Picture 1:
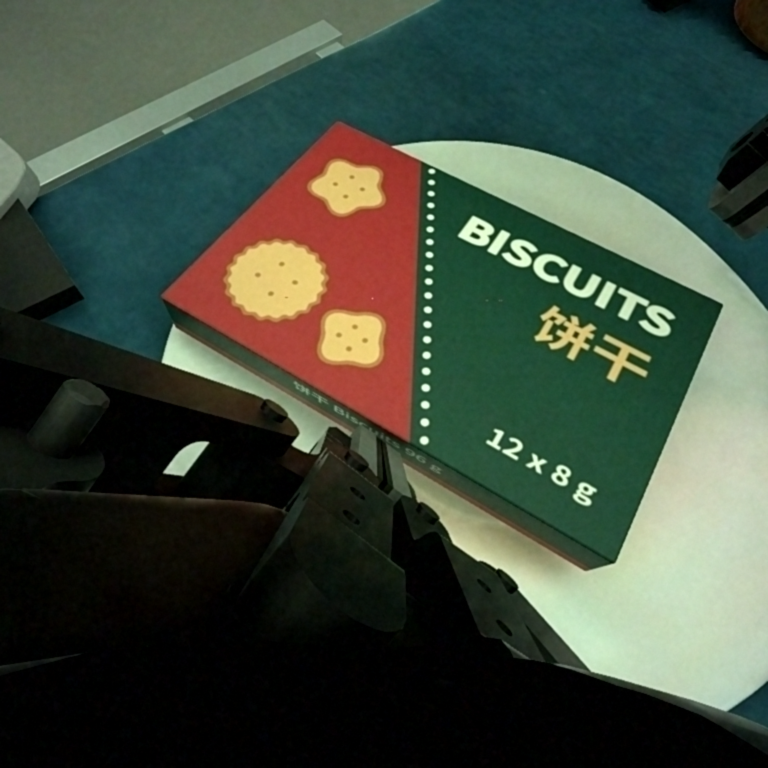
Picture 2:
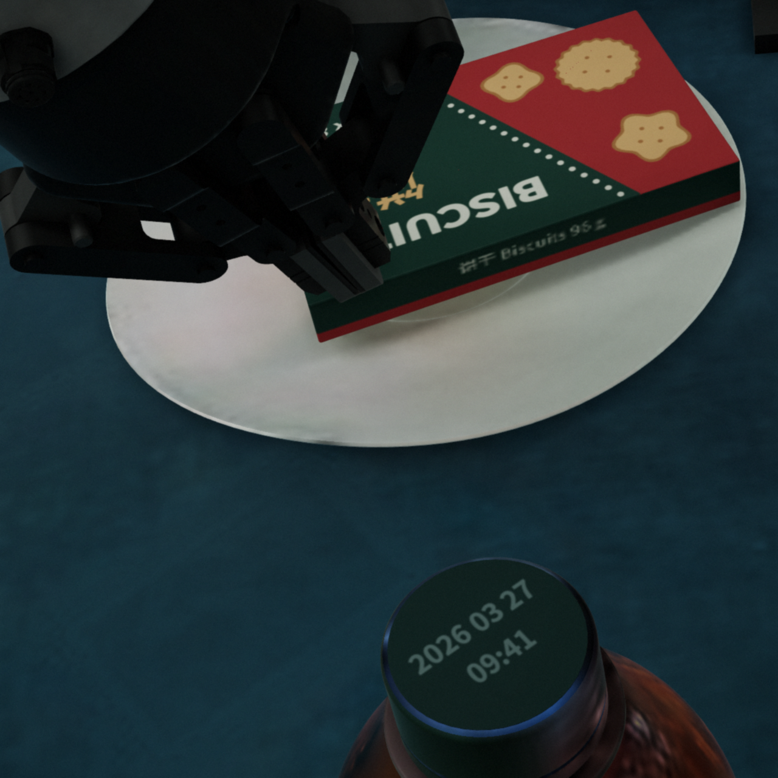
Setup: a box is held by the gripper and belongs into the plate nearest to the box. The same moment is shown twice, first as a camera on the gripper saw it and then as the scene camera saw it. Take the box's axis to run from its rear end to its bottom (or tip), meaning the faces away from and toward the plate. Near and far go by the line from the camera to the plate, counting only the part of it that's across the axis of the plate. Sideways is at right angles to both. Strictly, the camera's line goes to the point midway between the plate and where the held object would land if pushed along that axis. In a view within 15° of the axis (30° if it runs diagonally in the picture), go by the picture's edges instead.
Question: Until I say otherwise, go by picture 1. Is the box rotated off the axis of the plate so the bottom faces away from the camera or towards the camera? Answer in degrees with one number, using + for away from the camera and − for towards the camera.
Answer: -1
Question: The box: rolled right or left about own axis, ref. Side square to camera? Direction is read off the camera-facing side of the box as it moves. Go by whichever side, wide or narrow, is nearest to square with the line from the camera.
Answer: Left
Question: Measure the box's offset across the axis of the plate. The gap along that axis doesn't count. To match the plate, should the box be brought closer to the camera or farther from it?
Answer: Closer
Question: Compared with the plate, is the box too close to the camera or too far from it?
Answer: Too far
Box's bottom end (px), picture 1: [446, 329]
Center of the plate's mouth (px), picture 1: [508, 384]
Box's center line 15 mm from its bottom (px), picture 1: [456, 303]
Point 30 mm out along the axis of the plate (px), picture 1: [542, 337]
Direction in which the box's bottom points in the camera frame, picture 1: [-0.09, 0.43, 0.90]
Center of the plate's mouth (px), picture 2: [414, 207]
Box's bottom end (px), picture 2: [490, 186]
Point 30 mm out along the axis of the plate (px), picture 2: [398, 137]
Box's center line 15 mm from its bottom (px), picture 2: [484, 151]
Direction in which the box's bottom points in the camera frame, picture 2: [0.17, 0.67, 0.73]
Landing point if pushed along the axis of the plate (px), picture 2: [491, 192]
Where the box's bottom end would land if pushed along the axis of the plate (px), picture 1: [444, 334]
